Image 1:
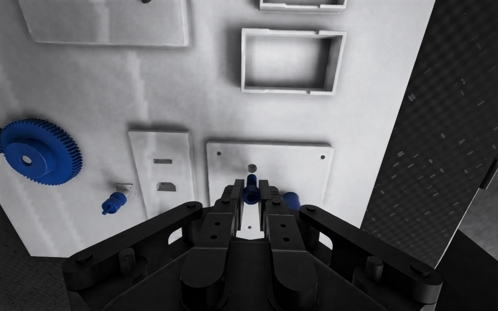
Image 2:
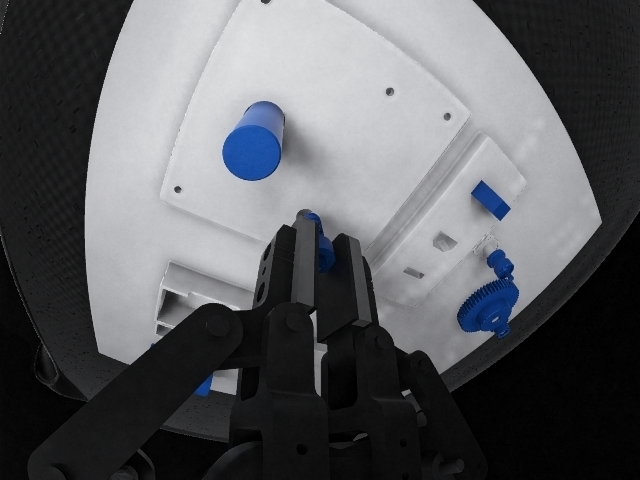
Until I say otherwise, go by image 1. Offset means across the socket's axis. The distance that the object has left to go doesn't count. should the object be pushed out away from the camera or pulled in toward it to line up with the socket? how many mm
pulled in toward the camera, 4 mm

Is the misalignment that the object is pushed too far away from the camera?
Yes

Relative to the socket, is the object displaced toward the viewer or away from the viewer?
Away from the viewer
